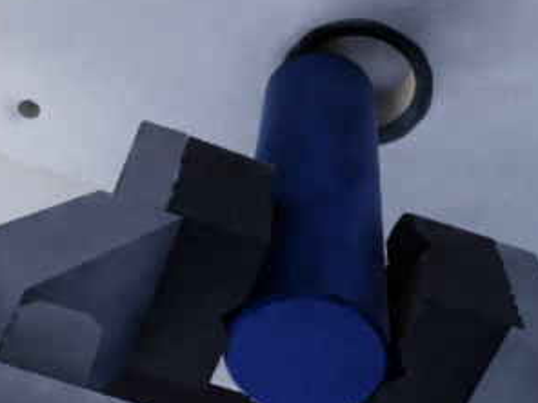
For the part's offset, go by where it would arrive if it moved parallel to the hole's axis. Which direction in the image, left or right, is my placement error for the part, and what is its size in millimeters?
Left, 5 mm

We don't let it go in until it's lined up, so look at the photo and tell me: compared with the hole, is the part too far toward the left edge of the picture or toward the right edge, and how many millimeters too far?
Toward the left edge, 5 mm

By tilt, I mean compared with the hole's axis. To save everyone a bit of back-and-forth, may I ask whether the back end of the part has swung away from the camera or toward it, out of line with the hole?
Toward

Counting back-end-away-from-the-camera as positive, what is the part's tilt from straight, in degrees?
-5 degrees
